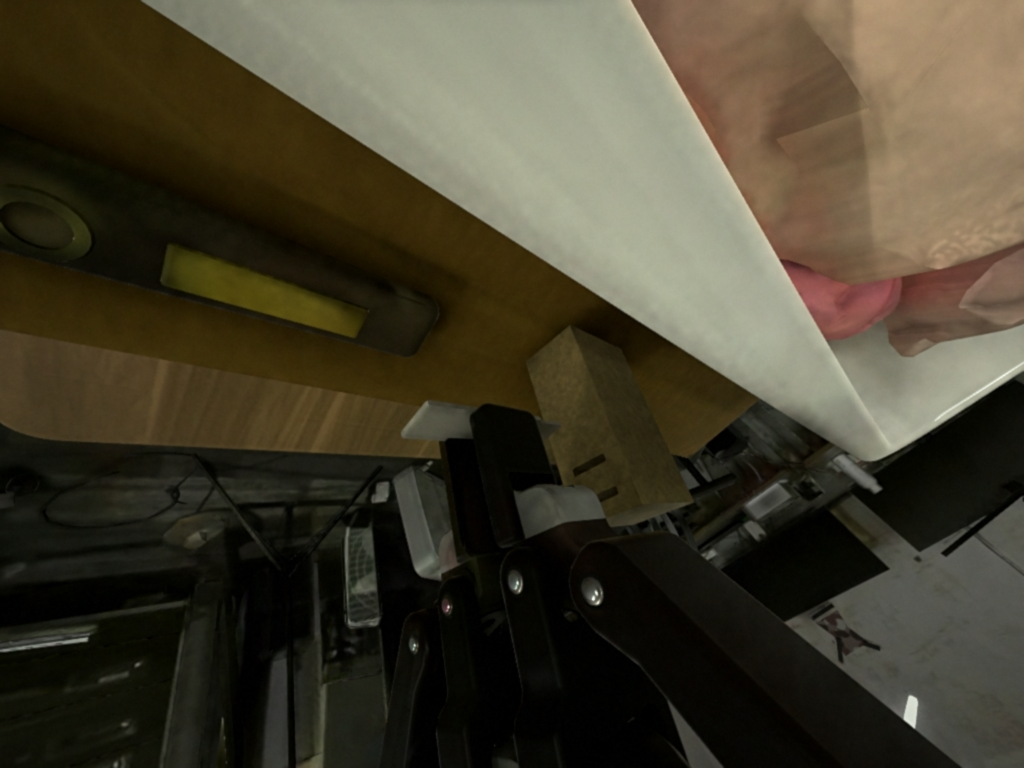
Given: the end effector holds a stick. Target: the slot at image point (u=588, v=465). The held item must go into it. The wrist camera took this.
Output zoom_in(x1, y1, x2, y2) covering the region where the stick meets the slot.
zoom_in(410, 320, 640, 550)
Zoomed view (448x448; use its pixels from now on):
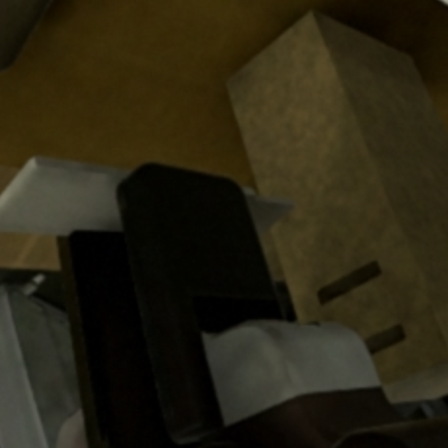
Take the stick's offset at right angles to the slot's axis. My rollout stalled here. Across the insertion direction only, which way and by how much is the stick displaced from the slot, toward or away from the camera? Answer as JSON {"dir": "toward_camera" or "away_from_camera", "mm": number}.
{"dir": "away_from_camera", "mm": 2.8}
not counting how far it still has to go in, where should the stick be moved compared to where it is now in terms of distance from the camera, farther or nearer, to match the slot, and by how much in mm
nearer, 2.8 mm
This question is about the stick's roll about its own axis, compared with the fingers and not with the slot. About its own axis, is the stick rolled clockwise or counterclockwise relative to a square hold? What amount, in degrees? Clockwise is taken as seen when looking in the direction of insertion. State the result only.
6.5° counterclockwise
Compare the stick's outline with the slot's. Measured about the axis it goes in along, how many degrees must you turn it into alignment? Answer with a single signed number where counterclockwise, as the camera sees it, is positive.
-7.1 degrees
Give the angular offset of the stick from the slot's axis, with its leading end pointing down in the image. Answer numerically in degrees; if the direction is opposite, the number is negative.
-2.2
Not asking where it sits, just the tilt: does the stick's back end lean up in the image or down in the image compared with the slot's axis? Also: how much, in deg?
2.2° down
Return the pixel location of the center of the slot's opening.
(347, 283)
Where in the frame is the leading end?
(274, 220)
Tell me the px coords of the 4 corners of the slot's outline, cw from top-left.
(315, 291), (376, 258), (382, 274), (320, 306)
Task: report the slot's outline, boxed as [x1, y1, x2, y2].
[315, 258, 382, 306]
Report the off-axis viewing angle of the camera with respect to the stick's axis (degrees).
40.6
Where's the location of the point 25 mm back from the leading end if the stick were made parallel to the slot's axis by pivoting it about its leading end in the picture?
(174, 204)
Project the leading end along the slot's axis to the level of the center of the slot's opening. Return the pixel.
(341, 231)
